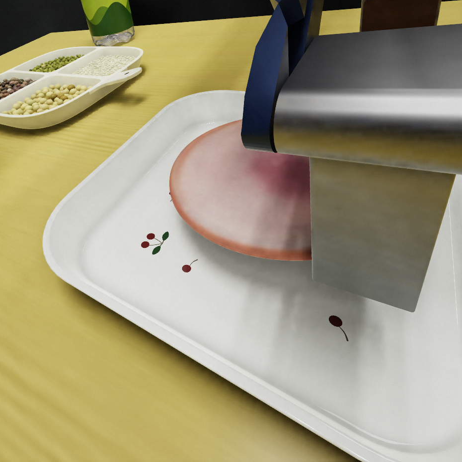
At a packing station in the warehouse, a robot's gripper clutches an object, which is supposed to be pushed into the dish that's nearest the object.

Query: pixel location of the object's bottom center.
(276, 172)

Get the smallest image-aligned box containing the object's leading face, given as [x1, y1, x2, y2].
[170, 120, 414, 262]

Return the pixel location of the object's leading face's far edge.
(274, 119)

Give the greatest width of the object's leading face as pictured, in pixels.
245 px

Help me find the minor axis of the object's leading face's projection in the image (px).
141 px

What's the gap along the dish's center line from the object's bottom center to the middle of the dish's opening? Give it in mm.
3.4 mm

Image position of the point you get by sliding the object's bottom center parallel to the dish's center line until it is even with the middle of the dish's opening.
(276, 179)

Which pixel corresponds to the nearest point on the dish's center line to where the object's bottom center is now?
(261, 169)

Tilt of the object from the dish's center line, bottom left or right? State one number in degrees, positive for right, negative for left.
3

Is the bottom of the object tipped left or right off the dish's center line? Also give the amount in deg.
Right, 3°

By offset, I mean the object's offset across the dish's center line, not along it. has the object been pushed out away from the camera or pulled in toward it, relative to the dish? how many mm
pulled in toward the camera, 2.1 mm

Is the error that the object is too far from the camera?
No
